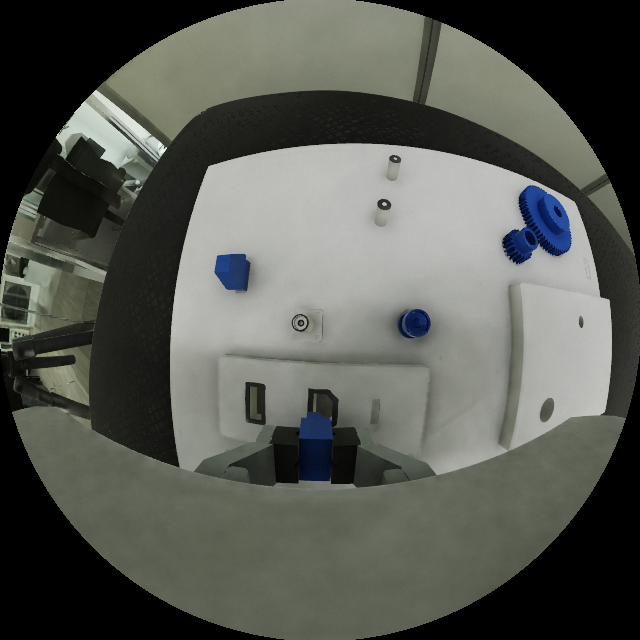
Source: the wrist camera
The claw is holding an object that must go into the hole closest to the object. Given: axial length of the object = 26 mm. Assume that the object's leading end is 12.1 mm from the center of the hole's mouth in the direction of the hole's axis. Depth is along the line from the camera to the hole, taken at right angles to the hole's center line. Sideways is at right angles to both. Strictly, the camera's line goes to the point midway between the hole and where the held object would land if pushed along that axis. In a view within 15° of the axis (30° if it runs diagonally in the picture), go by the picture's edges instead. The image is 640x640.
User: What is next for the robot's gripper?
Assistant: Swing the object's back end 11° left and 5° closer to the camera, pivoting on its leading end. Shift the object 5 mm closer to the camera. Then guide it straight in.
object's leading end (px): x=315, y=427
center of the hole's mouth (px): x=322, y=411
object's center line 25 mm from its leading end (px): x=315, y=460
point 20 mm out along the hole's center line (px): x=316, y=424
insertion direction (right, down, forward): [0.14, 0.10, 0.99]
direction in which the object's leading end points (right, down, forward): [-0.02, -0.05, 1.00]
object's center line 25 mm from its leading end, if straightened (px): x=304, y=451
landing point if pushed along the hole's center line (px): x=318, y=418
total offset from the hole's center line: 5 mm
